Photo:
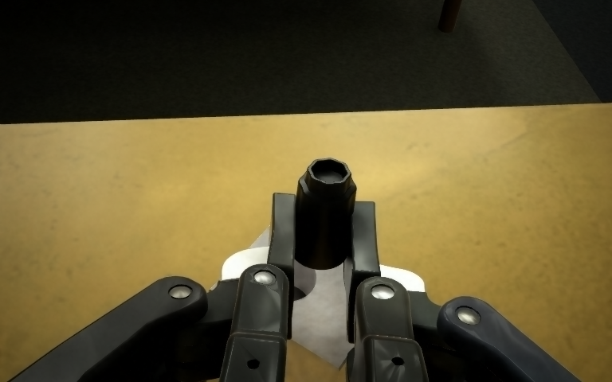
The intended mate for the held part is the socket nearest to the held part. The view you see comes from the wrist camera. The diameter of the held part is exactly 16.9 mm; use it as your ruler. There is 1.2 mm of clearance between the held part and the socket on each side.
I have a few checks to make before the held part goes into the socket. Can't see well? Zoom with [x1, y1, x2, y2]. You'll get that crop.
[150, 100, 430, 380]
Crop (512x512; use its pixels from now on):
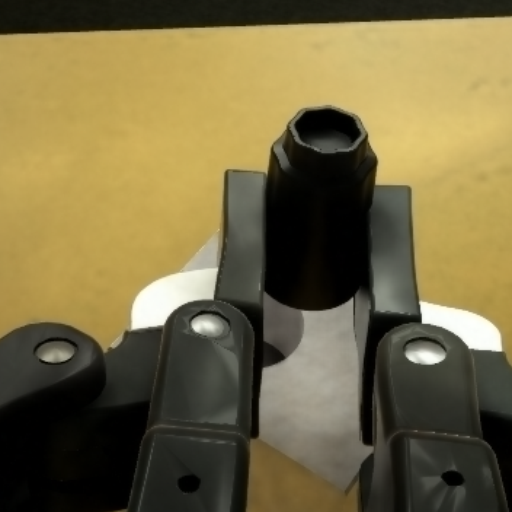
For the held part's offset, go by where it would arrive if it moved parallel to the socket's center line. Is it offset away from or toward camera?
Toward
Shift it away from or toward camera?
Away
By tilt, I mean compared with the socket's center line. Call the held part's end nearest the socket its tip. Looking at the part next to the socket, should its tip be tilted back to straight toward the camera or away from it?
Its tip should be tilted back away from the camera.
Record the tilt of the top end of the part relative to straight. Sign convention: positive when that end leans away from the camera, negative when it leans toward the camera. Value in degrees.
6.3°
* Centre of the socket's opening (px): (248, 321)
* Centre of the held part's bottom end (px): (308, 272)
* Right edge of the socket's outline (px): (304, 330)
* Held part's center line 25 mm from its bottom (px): (324, 151)
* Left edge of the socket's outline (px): (193, 313)
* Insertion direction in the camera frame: [-0.09, 0.68, 0.73]
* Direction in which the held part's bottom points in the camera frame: [-0.08, 0.76, 0.65]
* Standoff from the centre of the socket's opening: 2.09 cm
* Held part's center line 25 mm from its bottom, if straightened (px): (327, 164)
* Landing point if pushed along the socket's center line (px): (295, 349)
